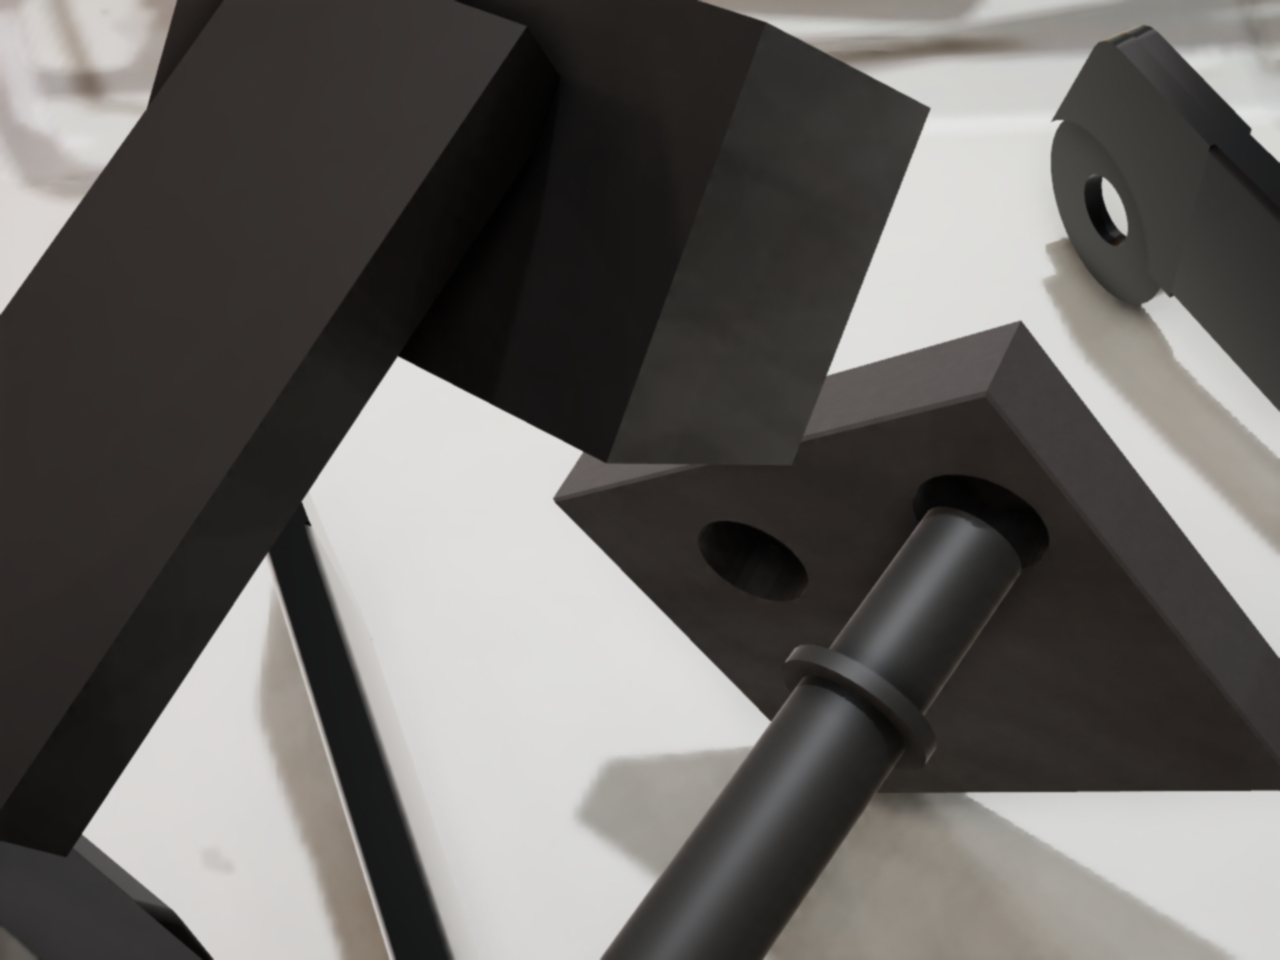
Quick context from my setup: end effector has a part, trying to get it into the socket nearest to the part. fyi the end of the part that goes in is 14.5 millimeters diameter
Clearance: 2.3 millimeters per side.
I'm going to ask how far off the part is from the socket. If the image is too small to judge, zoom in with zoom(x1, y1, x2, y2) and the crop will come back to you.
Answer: zoom(820, 370, 1240, 790)
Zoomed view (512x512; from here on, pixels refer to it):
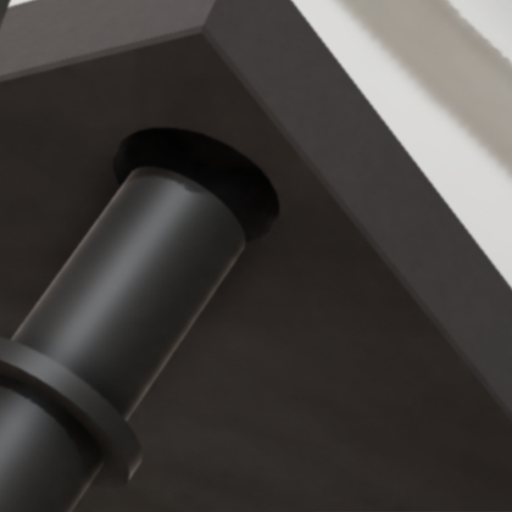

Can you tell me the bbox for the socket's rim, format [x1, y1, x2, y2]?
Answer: [113, 127, 279, 243]

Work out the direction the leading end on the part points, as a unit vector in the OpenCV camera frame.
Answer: [0.59, -0.72, 0.36]

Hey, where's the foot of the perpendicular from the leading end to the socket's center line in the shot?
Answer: (181, 215)

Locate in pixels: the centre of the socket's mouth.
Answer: (194, 186)

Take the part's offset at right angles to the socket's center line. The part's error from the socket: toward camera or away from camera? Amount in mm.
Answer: Toward camera, 0.9 mm.

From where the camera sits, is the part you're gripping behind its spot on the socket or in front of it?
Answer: In front

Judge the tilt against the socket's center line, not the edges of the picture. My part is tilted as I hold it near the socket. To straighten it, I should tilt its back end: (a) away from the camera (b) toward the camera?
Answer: b

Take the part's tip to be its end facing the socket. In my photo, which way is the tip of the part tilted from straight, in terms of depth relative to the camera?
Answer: Toward the camera

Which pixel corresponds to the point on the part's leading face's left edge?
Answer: (128, 176)

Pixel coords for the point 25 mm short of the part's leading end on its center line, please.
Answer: (62, 388)

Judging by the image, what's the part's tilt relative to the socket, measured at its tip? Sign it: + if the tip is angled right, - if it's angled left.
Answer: 9°

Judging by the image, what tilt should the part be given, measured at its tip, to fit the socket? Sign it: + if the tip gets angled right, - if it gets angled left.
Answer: -9°

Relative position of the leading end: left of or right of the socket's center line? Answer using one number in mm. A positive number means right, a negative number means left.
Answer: 0.3

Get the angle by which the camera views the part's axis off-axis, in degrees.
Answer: 64°

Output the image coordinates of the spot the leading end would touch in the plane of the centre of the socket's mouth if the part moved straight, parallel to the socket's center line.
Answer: (198, 183)
